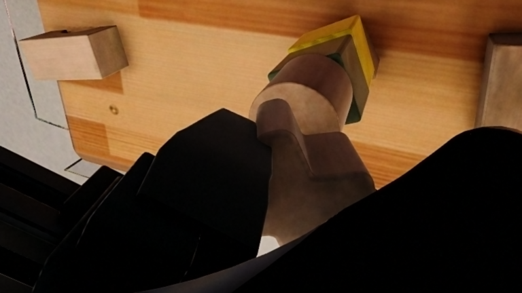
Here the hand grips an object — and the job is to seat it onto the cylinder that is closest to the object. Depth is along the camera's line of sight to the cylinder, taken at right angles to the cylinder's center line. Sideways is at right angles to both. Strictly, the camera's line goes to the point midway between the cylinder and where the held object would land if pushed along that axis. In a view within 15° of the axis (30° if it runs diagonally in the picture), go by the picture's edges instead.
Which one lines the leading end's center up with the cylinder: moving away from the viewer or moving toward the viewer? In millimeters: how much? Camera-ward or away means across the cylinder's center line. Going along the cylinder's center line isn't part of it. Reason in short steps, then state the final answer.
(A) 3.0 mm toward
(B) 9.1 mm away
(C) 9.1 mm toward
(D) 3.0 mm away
Leading end at [287, 159], cylinder at [292, 128]
Gap along the axis ≈ 19.4 mm
Pushed straight on, it lands at [305, 125]
Its miss has a component of 8.7 px toward the viewer
Scale that way ≈ 2.94 px/mm
Offset = 8.7 / 2.94 = 3.0 mm
Answer: D

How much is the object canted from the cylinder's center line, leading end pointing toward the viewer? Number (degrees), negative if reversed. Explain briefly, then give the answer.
Leading end at [287, 159]
20 mm back along its center line: [291, 198]
If it were straight, that would be at [259, 208]
The difference has a component of 20.4 px toward the viewer
At about 3.66 px/mm, that's 20.4 / 3.66 = 5.6 mm
Its back end leans asin(5.6 / 20) = 16° that way, so its leading end points away from the viewer
Answer: -16

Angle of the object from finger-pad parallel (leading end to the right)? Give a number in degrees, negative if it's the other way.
0

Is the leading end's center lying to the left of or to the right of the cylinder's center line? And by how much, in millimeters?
right, 3.1 mm

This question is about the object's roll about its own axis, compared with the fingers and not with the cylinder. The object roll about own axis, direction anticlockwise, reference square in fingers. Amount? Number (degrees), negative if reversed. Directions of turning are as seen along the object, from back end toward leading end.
1

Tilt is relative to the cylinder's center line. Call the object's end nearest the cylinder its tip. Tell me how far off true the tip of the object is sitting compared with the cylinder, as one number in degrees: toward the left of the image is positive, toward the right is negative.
13°

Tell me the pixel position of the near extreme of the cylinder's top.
[314, 89]

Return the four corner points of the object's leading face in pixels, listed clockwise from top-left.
[267, 90], [359, 141], [304, 219], [218, 176]

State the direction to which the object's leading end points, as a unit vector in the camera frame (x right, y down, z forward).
[0.02, -0.36, 0.93]
